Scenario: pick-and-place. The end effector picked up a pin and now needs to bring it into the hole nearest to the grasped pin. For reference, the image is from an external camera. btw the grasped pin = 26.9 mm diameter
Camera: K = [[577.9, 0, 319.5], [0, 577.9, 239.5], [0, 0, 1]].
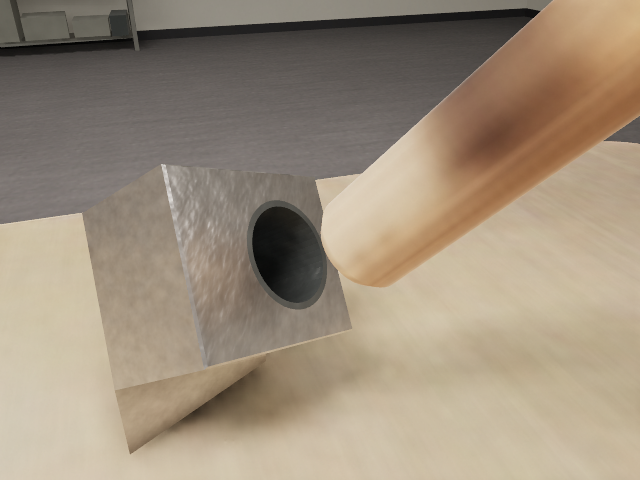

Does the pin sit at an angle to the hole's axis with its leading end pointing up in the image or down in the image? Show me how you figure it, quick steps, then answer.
Leading end at [353, 249]
50 mm back along its center line: [502, 132]
If it were straight, that would be at [535, 186]
The difference has a component of 62.0 px up in the image
At about 4.69 px/mm, that's 62.0 / 4.69 = 13.2 mm
Its rear end leans asin(13.2 / 50) = 15° that way, so its leading end points down in the image
Answer: down
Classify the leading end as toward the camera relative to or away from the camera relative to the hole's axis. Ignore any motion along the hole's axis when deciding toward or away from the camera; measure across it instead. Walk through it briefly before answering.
Leading end at [353, 249], hole at [289, 253]
Gap along the axis ≈ 20.6 mm
Pushed straight in, it lands at [298, 268]
Its miss has a component of 3.4 px away from the camera
Scale that way ≈ 2.27 px/mm
Offset = 3.4 / 2.27 = 1.5 mm
Answer: away
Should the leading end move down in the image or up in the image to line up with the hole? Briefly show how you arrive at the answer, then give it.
Leading end at [353, 249], hole at [289, 253]
Gap along the axis ≈ 20.6 mm
Pushed straight in, it lands at [298, 268]
Its miss has a component of 16.6 px down in the image
Scale that way ≈ 3.48 px/mm
Offset = 16.6 / 3.48 = 4.8 mm
Answer: up
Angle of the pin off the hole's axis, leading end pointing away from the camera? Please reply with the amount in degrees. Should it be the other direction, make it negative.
+3
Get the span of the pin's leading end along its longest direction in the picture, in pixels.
90 px
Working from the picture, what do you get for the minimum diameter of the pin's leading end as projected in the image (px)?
53 px
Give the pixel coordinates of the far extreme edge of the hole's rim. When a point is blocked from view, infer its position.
[318, 244]
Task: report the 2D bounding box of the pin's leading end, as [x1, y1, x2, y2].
[317, 211, 387, 289]
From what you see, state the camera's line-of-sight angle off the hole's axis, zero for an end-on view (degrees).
49°
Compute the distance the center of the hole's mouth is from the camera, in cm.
16.6 cm
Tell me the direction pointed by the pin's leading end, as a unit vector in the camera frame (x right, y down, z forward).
[-0.59, 0.51, 0.63]
